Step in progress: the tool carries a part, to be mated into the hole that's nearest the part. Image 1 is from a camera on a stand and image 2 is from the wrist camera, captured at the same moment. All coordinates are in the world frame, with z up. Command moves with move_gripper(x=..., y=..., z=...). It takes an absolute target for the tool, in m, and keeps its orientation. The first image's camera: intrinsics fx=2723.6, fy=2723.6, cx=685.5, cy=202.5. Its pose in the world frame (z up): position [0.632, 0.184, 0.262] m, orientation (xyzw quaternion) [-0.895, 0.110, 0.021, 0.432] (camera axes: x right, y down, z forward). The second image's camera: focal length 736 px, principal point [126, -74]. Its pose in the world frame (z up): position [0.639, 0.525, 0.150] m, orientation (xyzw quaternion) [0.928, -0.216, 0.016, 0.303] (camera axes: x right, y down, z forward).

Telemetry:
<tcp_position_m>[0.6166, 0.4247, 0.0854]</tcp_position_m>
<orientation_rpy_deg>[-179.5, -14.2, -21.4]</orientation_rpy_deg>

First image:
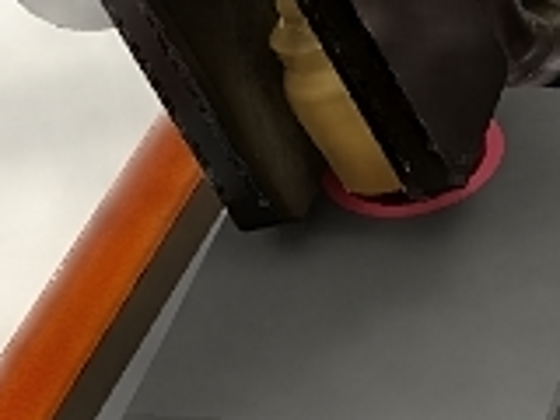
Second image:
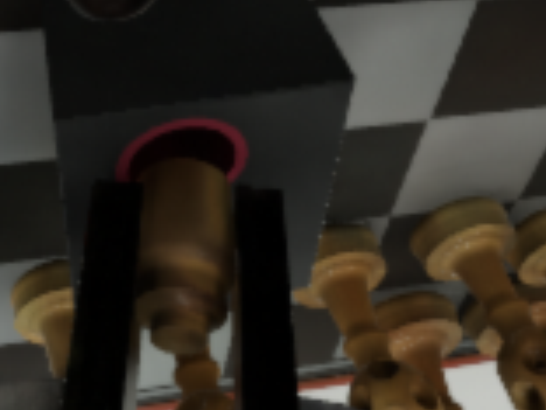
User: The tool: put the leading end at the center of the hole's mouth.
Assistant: move_gripper(x=0.6176, y=0.4267, z=0.0834)

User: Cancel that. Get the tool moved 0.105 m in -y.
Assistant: move_gripper(x=0.6166, y=0.3197, z=0.0854)

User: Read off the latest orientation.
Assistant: [-179.5, -14.2, -21.4]
